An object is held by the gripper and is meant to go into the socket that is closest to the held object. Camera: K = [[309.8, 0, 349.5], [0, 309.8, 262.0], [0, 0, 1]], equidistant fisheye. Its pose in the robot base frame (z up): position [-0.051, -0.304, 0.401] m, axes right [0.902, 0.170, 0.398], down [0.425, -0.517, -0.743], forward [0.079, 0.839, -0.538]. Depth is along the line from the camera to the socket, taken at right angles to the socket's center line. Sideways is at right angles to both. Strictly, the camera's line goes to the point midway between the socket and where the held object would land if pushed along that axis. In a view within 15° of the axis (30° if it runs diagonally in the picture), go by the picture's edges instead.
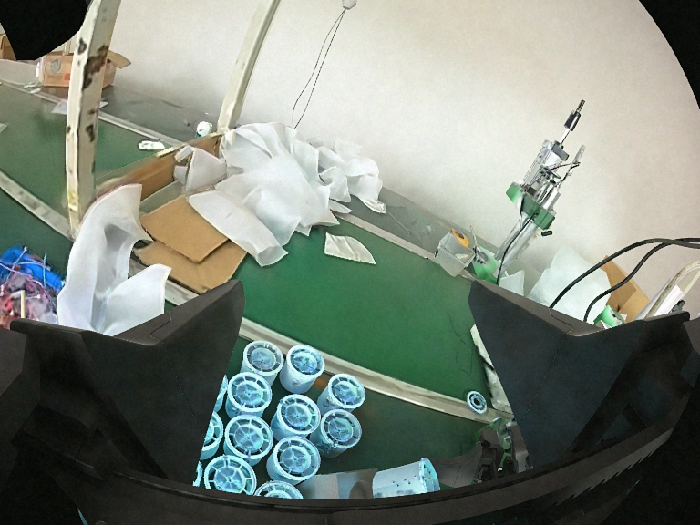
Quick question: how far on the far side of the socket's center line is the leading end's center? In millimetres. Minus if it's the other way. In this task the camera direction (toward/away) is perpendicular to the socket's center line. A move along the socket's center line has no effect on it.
2
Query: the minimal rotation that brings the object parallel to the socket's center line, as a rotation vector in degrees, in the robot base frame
[7, -3, -5]
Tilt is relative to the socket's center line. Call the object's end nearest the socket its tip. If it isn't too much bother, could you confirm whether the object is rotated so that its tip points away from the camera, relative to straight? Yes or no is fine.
No
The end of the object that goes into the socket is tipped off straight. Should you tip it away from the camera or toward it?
away
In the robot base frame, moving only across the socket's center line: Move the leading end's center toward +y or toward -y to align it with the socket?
-y
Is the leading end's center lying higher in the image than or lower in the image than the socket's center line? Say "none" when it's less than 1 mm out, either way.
Higher
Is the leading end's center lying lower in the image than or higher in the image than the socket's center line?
Higher
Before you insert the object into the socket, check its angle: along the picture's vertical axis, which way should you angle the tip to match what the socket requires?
Up
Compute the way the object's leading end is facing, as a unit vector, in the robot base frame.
[-0.56, -0.15, -0.82]
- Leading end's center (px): (383, 493)
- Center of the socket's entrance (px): (363, 502)
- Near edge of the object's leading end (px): (372, 493)
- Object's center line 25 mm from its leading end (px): (405, 488)
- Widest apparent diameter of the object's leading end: 44 px
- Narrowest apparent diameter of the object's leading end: 20 px
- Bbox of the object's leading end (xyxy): [372, 471, 393, 514]
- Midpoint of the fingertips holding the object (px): (410, 483)
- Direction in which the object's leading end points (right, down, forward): [-0.85, 0.45, 0.27]
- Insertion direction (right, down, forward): [-0.81, 0.41, 0.42]
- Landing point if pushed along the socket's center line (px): (363, 494)
